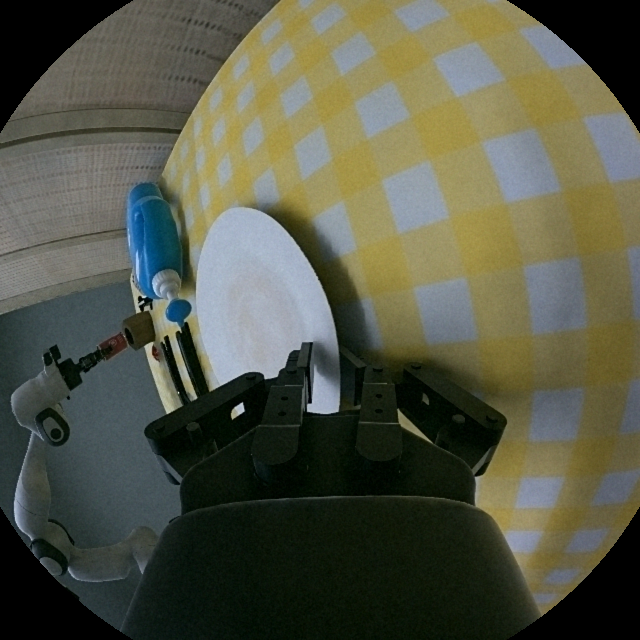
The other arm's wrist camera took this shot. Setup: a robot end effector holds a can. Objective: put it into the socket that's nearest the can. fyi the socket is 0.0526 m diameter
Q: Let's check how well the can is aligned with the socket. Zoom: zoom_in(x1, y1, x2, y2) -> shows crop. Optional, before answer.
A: zoom_in(60, 300, 160, 400)
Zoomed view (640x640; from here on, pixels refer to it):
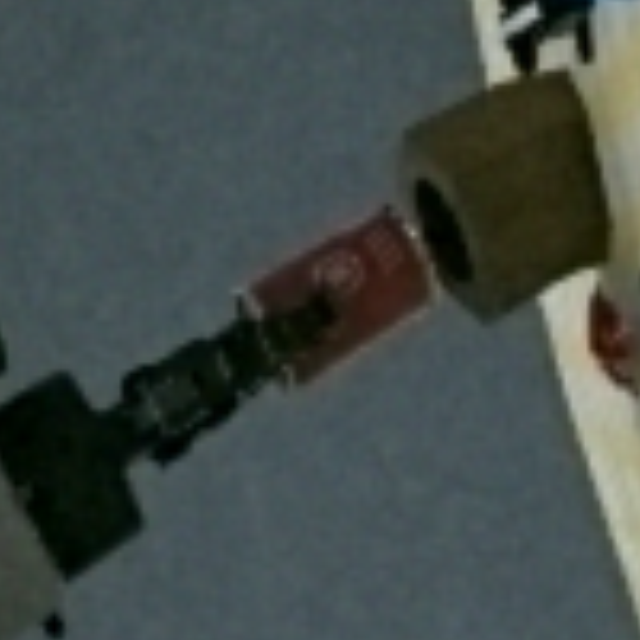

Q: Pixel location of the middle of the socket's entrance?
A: (442, 231)

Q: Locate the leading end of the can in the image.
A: (411, 254)

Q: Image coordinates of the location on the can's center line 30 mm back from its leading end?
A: (359, 285)

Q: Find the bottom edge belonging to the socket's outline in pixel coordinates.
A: (468, 284)

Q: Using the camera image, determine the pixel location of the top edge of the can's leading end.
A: (386, 203)

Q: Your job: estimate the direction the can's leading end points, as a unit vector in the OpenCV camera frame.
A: [0.39, -0.41, 0.82]

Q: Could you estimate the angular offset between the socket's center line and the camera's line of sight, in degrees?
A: 71°

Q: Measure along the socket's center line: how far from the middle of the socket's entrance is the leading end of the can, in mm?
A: Can't tell exactly at this size: about 0 to 45 mm. A closer look would settle it.

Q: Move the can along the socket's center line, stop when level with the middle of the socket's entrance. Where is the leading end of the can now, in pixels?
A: (435, 240)

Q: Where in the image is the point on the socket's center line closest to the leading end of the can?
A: (417, 245)

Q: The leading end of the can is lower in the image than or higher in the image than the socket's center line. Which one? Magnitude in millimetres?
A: Can't tell exactly from this view: somewhere between 1.0 mm higher and 12.0 mm lower. I'd look again from closer, or from another side.
